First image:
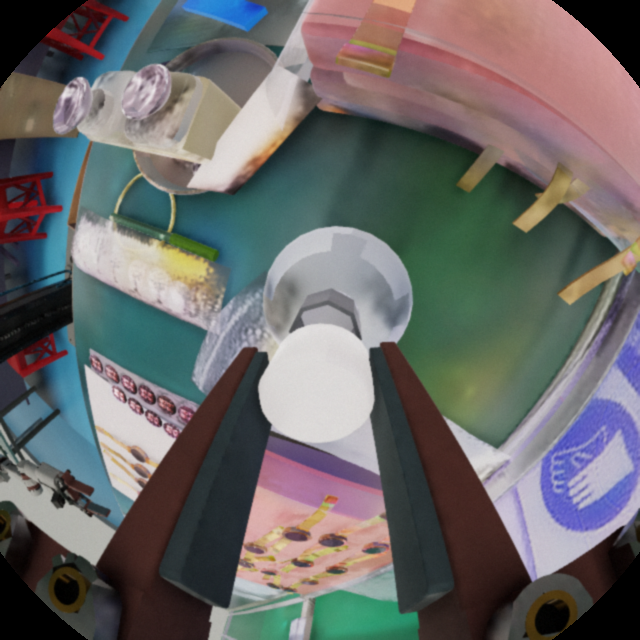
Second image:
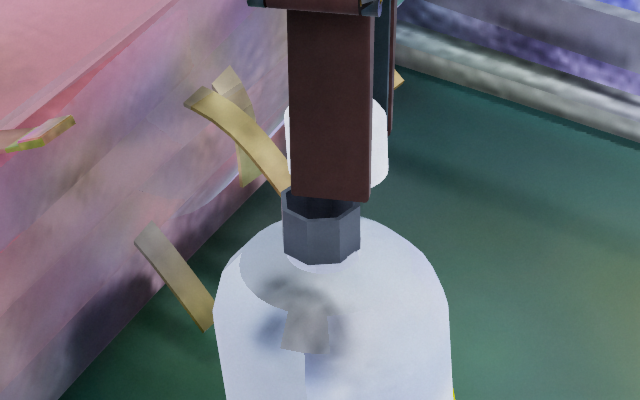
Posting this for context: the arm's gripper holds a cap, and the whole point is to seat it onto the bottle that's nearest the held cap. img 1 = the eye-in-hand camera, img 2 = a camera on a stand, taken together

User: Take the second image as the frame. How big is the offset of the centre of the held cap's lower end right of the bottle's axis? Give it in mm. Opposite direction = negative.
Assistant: 5.3
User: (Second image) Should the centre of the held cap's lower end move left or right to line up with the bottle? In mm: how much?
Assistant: 5.3 mm left
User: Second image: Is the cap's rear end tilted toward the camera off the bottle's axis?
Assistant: no
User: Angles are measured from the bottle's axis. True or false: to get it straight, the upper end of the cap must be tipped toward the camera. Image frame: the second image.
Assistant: True
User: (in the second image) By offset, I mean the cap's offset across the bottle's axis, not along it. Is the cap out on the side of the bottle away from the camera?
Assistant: No
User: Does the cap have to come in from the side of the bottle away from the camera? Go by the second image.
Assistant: No
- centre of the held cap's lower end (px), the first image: [321, 367]
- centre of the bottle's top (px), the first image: [325, 335]
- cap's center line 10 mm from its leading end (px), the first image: [320, 388]
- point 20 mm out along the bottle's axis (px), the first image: [318, 367]
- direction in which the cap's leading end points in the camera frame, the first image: [0.04, -0.37, 0.93]
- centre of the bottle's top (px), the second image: [319, 198]
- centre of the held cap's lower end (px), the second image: [338, 167]
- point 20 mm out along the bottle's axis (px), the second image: [318, 139]
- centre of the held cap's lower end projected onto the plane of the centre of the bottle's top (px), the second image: [338, 200]
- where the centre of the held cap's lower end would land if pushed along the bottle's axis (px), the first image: [325, 350]
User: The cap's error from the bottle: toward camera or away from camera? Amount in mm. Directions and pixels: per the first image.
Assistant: Away from camera, 5.3 mm.
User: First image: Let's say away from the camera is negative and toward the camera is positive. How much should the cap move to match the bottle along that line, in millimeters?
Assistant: +5.3 mm
